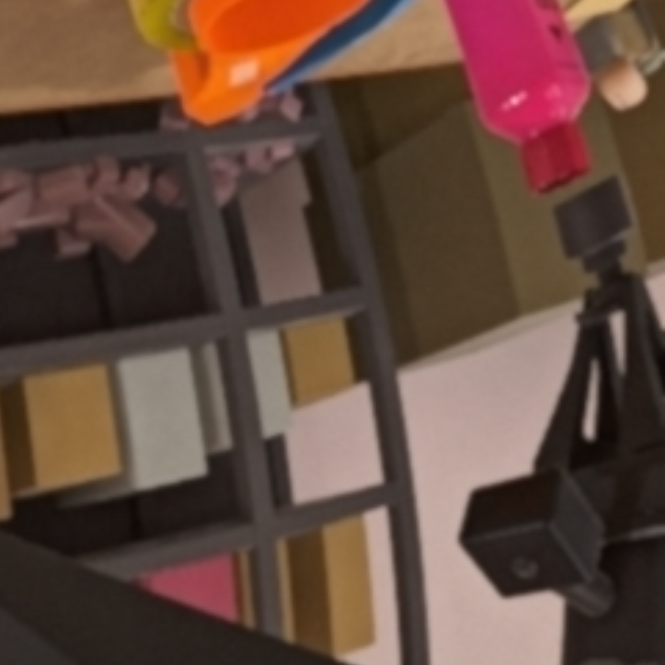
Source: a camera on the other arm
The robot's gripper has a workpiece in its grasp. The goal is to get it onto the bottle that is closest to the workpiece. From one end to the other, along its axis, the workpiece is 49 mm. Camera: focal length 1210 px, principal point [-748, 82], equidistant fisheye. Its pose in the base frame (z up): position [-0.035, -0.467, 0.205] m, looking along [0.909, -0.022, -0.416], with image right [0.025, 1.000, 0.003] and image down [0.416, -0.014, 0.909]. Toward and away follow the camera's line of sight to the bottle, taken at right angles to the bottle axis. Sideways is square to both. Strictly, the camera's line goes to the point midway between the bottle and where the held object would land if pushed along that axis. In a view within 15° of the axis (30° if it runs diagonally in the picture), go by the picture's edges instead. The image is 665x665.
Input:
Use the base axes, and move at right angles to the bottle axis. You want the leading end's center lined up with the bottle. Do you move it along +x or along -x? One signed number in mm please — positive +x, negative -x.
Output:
+1.0
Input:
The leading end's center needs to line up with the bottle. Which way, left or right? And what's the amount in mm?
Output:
9.3 mm left
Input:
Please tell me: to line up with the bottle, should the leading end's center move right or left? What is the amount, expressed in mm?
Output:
9.3 mm left
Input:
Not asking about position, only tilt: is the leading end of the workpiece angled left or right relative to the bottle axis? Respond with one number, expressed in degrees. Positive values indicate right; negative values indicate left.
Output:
-3
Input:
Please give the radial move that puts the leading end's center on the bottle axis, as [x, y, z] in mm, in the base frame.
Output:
[1.0, -17.7, 0.0]
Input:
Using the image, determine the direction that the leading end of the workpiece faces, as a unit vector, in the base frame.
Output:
[0.01, -0.09, -1.00]
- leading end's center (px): [585, 192]
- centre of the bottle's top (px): [561, 182]
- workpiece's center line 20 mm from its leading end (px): [600, 240]
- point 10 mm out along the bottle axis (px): [568, 206]
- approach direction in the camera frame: [0.00, -0.91, 0.42]
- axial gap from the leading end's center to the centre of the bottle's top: 5.6 mm
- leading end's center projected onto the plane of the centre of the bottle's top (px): [581, 178]
